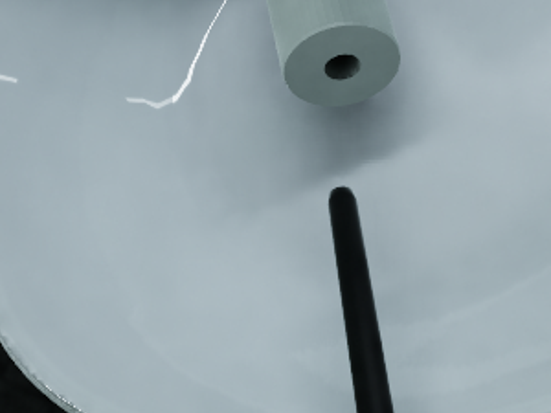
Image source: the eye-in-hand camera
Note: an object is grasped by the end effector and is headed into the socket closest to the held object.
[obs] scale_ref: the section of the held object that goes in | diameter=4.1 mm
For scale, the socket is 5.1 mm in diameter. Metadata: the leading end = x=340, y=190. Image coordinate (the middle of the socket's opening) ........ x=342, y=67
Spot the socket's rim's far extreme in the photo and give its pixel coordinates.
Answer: x=345, y=79
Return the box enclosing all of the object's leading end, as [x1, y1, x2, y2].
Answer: [327, 182, 353, 197]
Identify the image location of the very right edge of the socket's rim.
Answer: x=360, y=63
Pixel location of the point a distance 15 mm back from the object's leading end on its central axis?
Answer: x=356, y=289
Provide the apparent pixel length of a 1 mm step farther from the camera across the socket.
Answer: 4.8
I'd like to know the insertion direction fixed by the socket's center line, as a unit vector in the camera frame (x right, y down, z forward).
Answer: [-0.24, -0.81, 0.53]
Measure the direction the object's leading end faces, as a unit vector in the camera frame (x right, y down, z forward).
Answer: [-0.19, -0.85, 0.50]
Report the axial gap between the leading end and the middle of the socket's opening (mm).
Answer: 20.7
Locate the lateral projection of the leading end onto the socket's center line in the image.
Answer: x=371, y=183
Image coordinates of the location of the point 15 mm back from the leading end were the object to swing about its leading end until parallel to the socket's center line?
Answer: x=362, y=285
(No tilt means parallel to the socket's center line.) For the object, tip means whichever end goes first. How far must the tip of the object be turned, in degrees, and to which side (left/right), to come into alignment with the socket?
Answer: 4 degrees, left
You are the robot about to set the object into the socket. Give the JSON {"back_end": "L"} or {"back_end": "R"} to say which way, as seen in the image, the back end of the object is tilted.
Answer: {"back_end": "L"}
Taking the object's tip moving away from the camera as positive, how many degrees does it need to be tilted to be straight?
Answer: 3°
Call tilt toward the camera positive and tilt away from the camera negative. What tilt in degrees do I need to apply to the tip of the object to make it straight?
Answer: -3°
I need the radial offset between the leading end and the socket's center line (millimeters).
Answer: 4.2
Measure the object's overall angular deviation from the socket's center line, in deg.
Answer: 5
